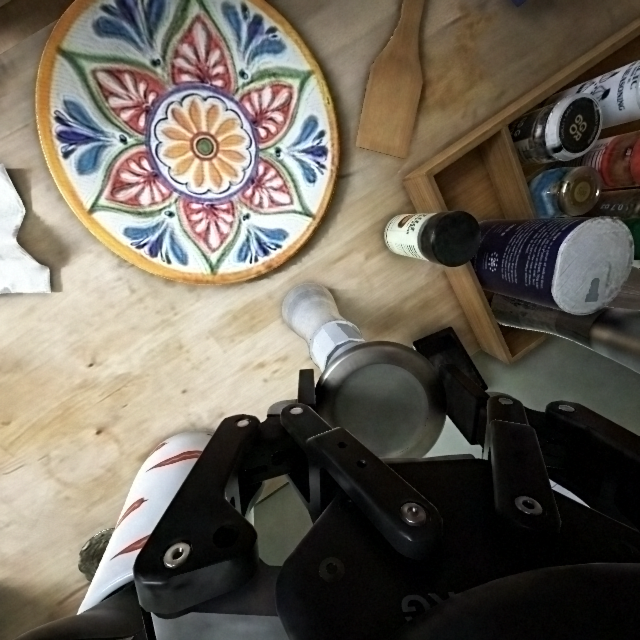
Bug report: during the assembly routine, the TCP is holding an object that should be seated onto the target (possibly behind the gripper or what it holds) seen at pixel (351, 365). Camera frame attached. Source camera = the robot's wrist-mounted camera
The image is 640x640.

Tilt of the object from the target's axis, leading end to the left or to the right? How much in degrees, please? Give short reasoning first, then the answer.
Leading end at (361, 376)
50 mm back along its center line: (375, 401)
If it were straight, that would be at (393, 418)
The difference has a component of 17.4 px to the left
At about 1.83 px/mm, that's 17.4 / 1.83 = 9.5 mm
Its rear end leans asin(9.5 / 50) = 11° that way, so its leading end points to the right
Final answer: 11° right
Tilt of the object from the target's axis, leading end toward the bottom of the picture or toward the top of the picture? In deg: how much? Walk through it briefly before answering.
Leading end at (361, 376)
50 mm back along its center line: (375, 401)
If it were straight, that would be at (393, 418)
The difference has a component of 17.4 px toward the top of the picture
At about 1.72 px/mm, that's 17.4 / 1.72 = 10.1 mm
Its rear end leans asin(10.1 / 50) = 12° that way, so its leading end points toward the bottom of the picture
Final answer: 12° down
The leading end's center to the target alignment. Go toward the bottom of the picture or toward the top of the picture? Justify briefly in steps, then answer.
Leading end at (361, 376), target at (351, 365)
Gap along the axis ≈ 24.5 mm
Pushed straight on, it lands at (350, 362)
Its miss has a component of 3.1 px toward the top of the picture
Scale that way ≈ 1.26 px/mm
Offset = 3.1 / 1.26 = 2.5 mm
Final answer: Down
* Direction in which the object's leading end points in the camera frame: [-0.02, -0.08, 1.00]
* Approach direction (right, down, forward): [-0.22, -0.27, 0.94]
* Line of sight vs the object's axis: 17°
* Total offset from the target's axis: 2.6 mm
